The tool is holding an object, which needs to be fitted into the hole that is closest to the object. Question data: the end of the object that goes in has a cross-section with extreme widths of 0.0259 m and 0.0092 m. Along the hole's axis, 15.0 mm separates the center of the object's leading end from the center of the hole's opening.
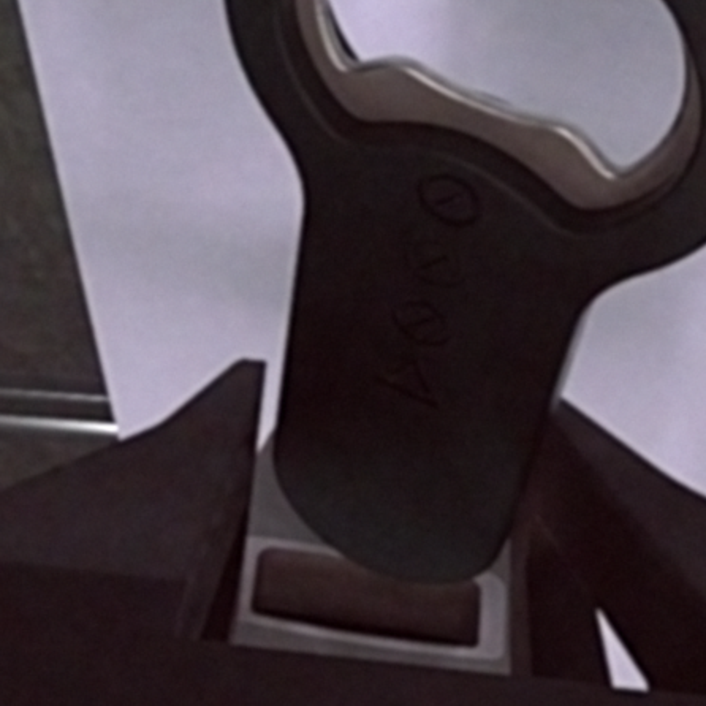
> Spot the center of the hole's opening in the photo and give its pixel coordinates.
(367, 597)
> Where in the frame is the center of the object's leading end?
(381, 541)
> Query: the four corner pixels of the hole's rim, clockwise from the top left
(258, 543), (482, 578), (479, 653), (247, 617)
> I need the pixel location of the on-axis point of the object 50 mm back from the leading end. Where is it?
(458, 230)
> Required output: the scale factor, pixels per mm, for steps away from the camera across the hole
7.6
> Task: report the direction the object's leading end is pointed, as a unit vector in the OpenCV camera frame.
[-0.10, 0.67, 0.74]
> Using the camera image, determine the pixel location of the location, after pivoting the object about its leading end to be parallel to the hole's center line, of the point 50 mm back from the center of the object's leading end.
(466, 238)
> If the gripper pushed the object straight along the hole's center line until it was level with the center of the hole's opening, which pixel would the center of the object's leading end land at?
(362, 610)
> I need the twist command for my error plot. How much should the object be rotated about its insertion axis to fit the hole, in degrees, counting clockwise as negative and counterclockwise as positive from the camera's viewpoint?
19.7°
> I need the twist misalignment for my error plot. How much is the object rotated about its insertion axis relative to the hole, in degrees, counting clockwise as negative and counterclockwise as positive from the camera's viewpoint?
-19.7°
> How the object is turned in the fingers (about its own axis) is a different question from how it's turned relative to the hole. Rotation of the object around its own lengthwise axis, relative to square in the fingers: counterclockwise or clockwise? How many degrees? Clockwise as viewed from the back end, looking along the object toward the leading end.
Clockwise, 21.4°
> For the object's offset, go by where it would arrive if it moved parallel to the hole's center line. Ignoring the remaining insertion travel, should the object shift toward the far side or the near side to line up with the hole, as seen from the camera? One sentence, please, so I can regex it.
It should shift toward the far side.
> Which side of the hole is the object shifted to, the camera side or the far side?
The camera side, 1.8 mm.
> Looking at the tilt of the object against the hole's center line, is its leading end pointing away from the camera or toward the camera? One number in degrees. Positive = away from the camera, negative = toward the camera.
-0.8
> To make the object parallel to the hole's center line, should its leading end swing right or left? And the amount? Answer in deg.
Left, 0.9°
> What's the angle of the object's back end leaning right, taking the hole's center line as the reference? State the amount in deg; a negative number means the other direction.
-0.9
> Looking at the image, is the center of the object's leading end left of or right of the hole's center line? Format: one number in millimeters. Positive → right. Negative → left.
-0.2
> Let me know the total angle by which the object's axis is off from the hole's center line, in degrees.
1.2°
